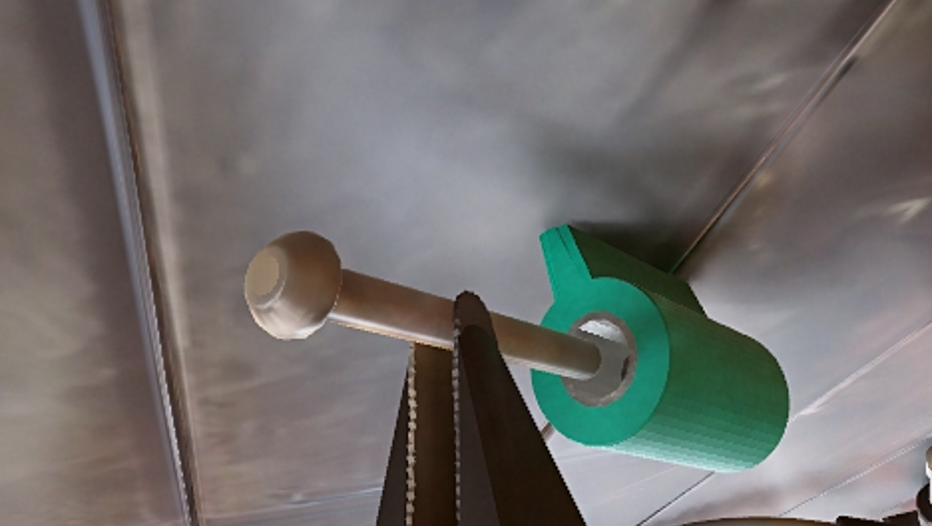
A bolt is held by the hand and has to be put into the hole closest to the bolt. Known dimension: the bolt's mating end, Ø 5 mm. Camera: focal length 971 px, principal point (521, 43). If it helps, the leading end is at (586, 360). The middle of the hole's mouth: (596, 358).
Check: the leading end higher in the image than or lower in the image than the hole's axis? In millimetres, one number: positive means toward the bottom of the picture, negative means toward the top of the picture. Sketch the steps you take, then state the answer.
Leading end at (586, 360), hole at (596, 358)
Gap along the axis ≈ 2.3 mm
Pushed straight in, it lands at (595, 363)
Its miss has a component of 4.8 px toward the bottom of the picture
Scale that way ≈ 8.0 px/mm
Offset = 4.8 / 8.0 = 0.6 mm
So: 0.6
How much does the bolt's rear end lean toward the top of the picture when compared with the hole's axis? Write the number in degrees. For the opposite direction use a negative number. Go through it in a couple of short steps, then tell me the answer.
Leading end at (586, 360)
50 mm back along its center line: (301, 285)
If it were straight, that would be at (301, 269)
The difference has a component of 15.0 px toward the bottom of the picture
At about 11.49 px/mm, that's 15.0 / 11.49 = 1.3 mm
Its rear end leans asin(1.3 / 50) = 1° that way, so its leading end points toward the top of the picture
So: -1
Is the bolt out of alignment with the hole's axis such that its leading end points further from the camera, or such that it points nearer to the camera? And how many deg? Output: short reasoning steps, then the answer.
If it were straight, the bolt would be seen about 33° from end-on
It's seen about 32° from end-on
Its rear end leans 33 - 32 = 1° nearer to the camera, so its leading end points further from the camera
So: further, 1 degree
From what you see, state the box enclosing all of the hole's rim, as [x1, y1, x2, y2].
[565, 320, 629, 397]
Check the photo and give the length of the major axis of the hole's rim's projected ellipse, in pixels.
78 px
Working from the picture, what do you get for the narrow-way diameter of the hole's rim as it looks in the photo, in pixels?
64 px
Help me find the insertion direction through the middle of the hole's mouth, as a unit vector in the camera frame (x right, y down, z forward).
[0.57, 0.40, 0.72]
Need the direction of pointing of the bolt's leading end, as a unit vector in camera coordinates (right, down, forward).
[0.56, 0.37, 0.74]
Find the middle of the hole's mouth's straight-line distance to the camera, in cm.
13.3 cm
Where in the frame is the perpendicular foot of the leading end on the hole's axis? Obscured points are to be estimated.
(587, 355)
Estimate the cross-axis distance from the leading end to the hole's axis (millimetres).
0.6 mm
